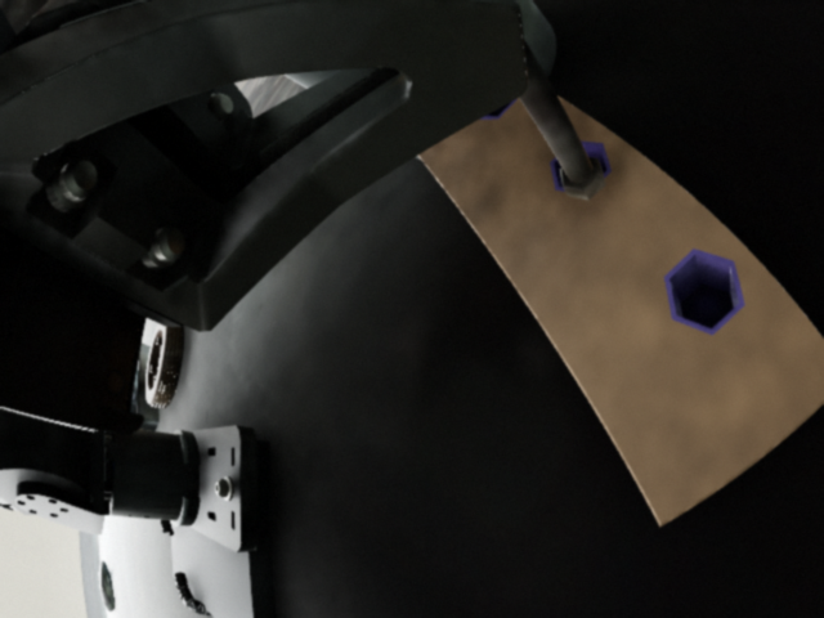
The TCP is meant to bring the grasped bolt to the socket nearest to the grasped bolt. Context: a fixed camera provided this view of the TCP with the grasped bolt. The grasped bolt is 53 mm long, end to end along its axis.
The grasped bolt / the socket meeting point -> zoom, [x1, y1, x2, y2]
[390, 50, 650, 310]
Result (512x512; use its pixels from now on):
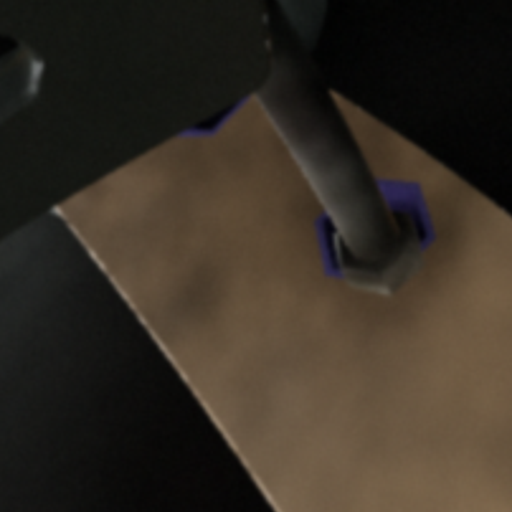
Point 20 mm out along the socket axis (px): (286, 118)
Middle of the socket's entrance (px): (372, 228)
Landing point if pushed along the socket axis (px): (395, 276)

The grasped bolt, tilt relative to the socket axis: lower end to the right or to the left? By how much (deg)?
Left, 6 degrees
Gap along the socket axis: 3 mm
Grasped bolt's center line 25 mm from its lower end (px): (292, 92)
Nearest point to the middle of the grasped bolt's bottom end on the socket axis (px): (361, 213)

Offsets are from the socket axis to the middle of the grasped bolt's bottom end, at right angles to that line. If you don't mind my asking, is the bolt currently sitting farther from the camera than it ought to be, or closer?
closer

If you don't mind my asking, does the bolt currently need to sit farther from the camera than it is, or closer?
farther
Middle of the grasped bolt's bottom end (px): (384, 261)
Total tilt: 6 degrees
